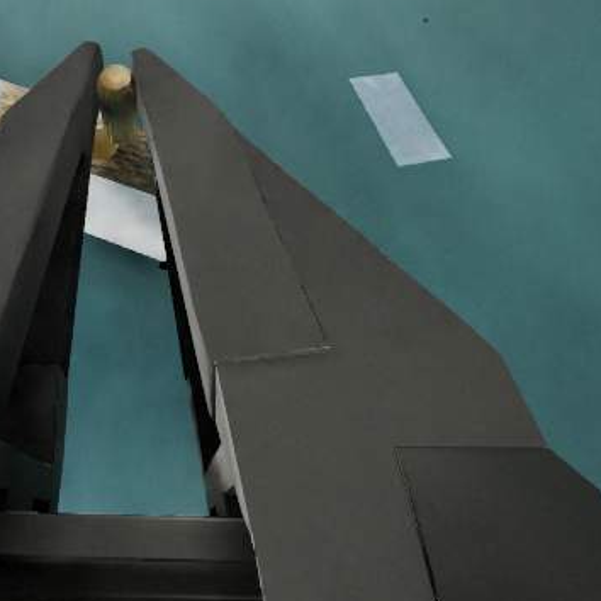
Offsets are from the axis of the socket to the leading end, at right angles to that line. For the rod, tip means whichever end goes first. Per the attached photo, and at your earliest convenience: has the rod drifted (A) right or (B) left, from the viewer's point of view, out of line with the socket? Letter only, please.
A
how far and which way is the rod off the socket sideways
5 mm right
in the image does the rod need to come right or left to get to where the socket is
left
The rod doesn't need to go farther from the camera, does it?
No, it doesn't.
